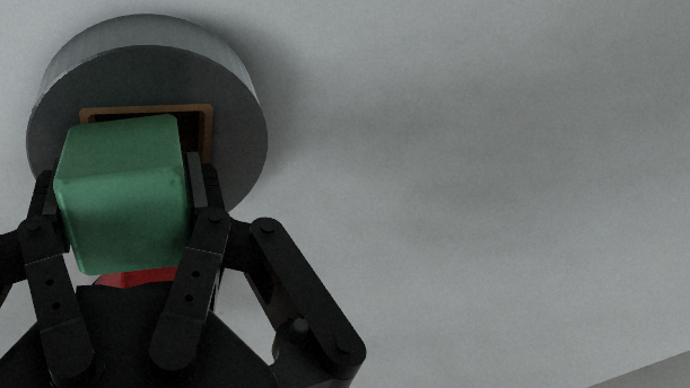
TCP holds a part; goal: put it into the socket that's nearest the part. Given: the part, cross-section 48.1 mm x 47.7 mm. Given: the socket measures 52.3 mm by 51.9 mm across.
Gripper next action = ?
Tilt the part's tail end 8° away from the viewer, pivoting on its leading end. Twist it 5° clockwise, as seen from its tail end. Move the part 8.8 mm to the right. Then push it straight in.
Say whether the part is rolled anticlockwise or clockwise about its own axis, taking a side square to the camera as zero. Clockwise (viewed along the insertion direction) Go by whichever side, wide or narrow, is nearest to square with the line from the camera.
Anticlockwise
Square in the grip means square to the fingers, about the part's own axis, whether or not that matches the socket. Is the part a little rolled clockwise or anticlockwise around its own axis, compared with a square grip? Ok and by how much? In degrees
Anticlockwise, 6°
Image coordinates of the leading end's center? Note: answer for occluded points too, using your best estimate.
(130, 164)
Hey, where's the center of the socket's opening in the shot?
(149, 159)
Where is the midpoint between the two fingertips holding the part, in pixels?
(128, 176)
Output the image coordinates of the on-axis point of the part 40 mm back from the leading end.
(128, 215)
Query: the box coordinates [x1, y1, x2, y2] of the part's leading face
[68, 111, 185, 210]
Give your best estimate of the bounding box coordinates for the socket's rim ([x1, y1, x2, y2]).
[87, 110, 205, 201]
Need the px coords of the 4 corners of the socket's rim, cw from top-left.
(87, 114), (205, 110), (201, 196), (100, 201)
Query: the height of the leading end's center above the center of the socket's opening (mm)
3.7 mm
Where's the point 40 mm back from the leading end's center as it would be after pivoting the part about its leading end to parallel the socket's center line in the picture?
(129, 226)
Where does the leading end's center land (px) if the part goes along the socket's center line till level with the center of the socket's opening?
(130, 159)
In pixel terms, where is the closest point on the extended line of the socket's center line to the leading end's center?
(149, 164)
